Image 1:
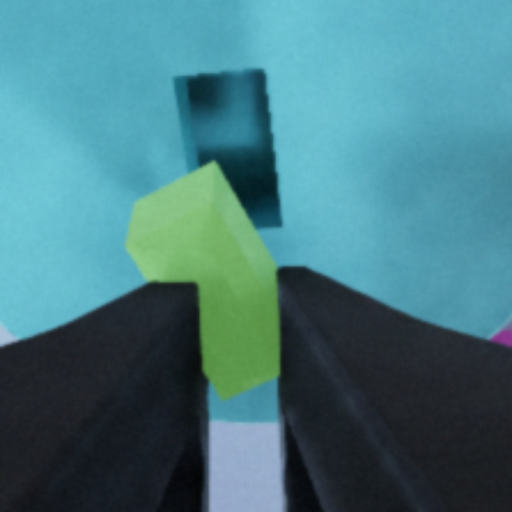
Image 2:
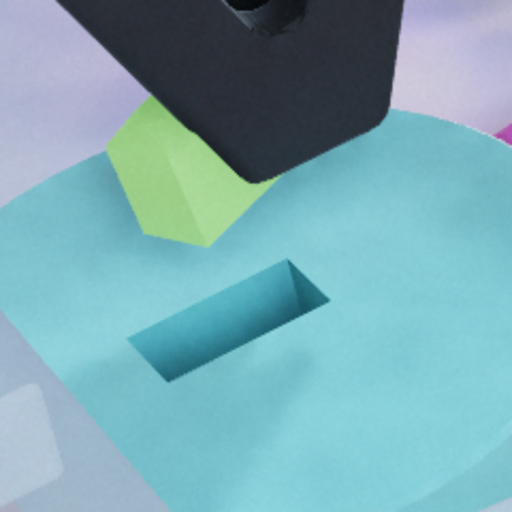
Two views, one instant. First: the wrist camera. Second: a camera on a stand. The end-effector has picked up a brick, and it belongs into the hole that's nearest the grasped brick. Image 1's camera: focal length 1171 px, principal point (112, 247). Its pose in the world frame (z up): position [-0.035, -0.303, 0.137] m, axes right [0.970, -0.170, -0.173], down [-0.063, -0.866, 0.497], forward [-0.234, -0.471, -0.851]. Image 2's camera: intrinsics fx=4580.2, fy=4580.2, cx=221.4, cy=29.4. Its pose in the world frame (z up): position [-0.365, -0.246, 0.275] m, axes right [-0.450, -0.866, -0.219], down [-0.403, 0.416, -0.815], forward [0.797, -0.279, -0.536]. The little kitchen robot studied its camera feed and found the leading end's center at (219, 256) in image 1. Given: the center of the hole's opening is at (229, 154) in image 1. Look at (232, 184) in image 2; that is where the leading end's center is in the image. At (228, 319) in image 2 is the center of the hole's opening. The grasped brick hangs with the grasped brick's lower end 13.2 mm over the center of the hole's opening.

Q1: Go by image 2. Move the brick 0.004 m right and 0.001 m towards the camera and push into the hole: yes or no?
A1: No. That move goes the wrong way. Tilt the brick's back end 7 degrees right and 3 degrees towards the camera, pivoting on its leading end. Turn it 22 degrees clockwise, as seen from its back end. Shift the brick 0.004 m left and 0.001 m towards the camera. Then slide it straight in.
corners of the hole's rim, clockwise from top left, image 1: (172, 76), (264, 67), (283, 227), (196, 233)
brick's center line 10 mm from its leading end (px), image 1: (217, 307)
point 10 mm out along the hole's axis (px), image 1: (219, 202)
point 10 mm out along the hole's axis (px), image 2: (203, 231)
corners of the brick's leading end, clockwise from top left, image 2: (143, 233), (257, 124), (321, 136), (207, 247)
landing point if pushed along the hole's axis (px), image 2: (265, 302)
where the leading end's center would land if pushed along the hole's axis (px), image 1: (232, 188)

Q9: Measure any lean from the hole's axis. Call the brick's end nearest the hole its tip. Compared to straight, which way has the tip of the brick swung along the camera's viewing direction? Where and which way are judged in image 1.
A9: Away from the camera

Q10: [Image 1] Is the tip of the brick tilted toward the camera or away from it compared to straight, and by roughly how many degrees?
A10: Away from the camera, 7°
